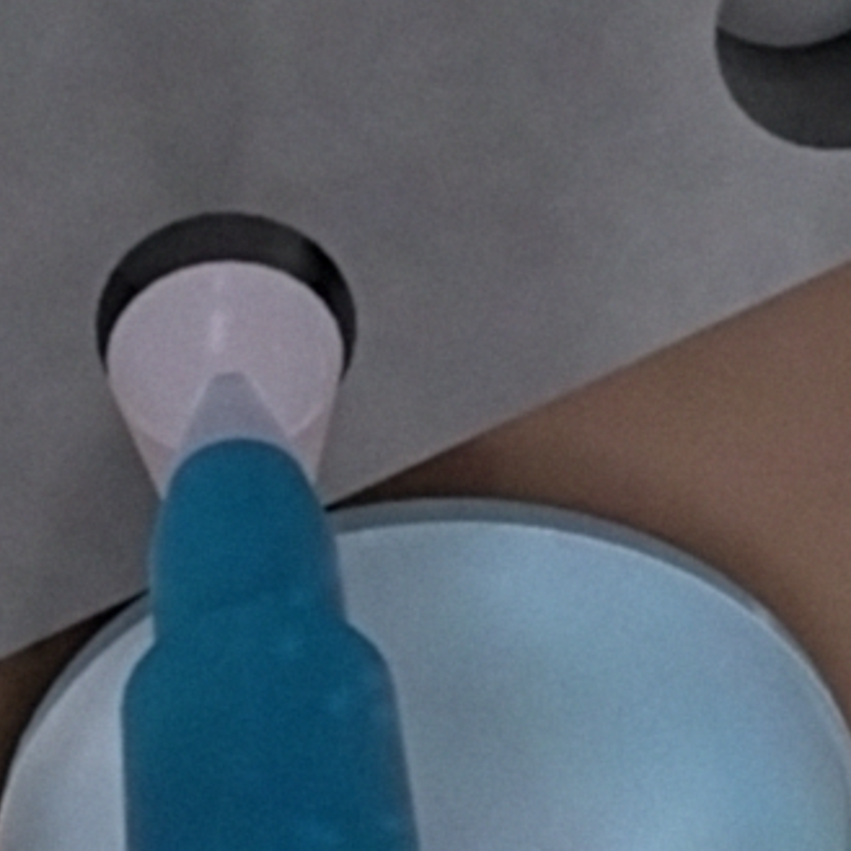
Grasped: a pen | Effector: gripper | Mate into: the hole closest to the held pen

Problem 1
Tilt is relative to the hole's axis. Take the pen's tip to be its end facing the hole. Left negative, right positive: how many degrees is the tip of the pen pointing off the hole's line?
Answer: -2.2°

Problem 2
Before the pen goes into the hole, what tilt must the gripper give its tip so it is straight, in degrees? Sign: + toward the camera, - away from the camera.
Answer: -5.2°
